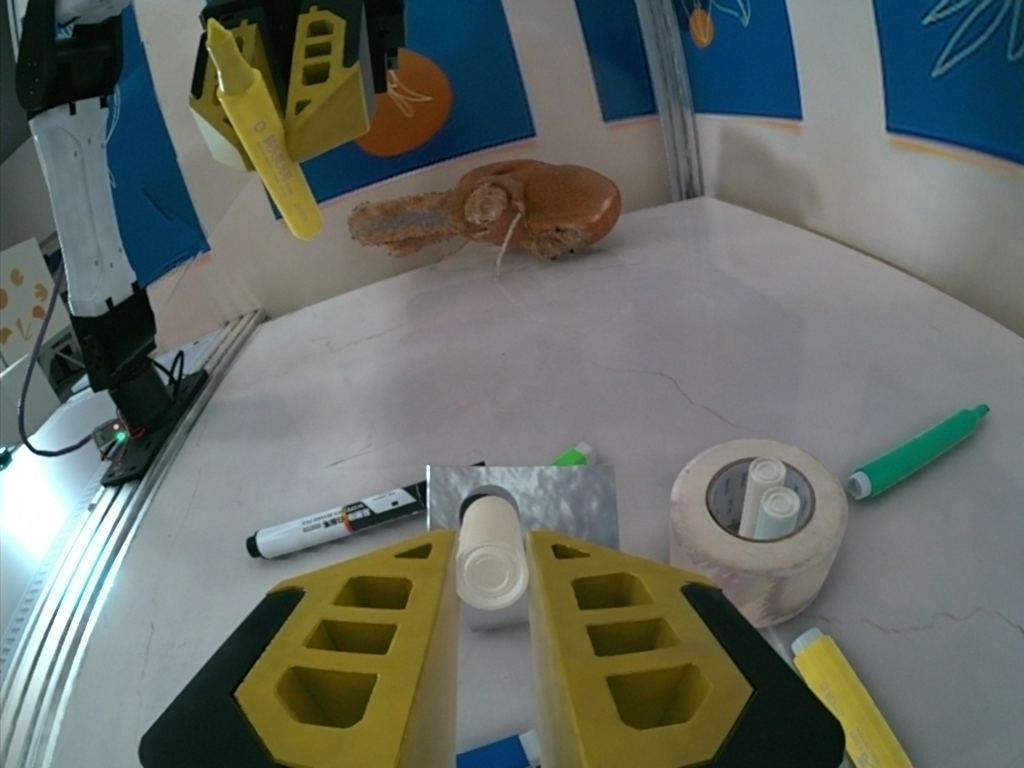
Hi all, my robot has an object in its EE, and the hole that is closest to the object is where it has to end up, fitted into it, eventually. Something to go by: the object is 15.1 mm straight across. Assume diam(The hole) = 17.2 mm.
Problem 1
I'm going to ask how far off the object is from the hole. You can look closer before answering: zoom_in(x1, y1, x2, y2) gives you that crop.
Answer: zoom_in(400, 400, 570, 570)
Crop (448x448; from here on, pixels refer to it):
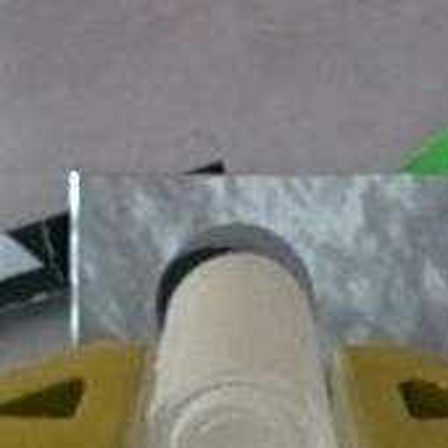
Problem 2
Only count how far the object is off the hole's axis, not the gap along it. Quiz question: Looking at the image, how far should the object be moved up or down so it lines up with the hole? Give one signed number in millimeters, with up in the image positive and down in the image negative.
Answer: +2.4 mm
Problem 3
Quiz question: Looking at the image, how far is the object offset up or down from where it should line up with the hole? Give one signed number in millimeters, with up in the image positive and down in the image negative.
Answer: -2.4 mm
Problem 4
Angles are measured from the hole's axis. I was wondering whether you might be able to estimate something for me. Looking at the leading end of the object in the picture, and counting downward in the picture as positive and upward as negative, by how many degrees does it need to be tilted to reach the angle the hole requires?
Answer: +18°
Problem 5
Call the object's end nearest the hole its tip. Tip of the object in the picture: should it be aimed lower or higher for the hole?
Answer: lower
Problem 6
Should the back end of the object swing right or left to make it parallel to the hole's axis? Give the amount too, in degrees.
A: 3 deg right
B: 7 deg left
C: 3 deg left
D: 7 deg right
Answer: D
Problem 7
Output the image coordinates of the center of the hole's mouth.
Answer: (237, 302)
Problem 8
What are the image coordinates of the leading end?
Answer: (240, 323)
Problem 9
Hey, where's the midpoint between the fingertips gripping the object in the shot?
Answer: (238, 376)
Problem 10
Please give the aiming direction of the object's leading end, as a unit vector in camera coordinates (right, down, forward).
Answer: [-0.04, 0.03, 1.00]
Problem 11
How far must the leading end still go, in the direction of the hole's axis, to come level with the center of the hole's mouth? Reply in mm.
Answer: Hard to tell when looking along the axis: probably 0 to 6 mm. A look from the side would settle it.
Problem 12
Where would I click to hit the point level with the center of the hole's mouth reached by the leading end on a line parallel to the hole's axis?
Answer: (236, 324)
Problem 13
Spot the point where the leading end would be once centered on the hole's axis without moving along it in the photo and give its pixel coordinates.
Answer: (240, 301)
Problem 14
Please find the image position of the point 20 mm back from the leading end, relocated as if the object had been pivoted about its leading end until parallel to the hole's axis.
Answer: (267, 313)
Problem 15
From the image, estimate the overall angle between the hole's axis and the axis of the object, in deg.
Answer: 19 deg
